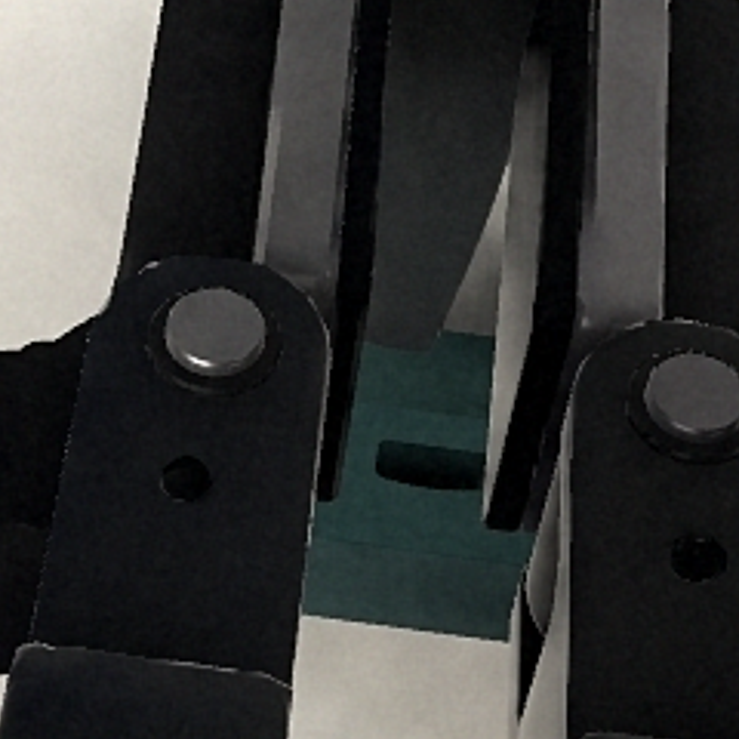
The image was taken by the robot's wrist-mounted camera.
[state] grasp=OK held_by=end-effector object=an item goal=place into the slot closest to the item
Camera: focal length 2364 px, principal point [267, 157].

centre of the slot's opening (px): [432, 467]
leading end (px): [383, 333]
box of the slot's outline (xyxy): [375, 439, 490, 491]
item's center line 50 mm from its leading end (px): [437, 121]
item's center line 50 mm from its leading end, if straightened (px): [433, 121]
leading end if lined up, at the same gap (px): [453, 409]
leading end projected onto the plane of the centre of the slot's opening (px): [368, 396]

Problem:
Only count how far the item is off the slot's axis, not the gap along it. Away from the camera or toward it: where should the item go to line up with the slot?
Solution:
Toward it

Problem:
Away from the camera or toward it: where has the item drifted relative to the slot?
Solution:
Away from it

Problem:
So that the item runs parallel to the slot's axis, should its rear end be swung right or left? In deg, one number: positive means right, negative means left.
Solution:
0

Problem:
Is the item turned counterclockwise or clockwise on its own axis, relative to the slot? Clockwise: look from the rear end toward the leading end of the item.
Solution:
clockwise
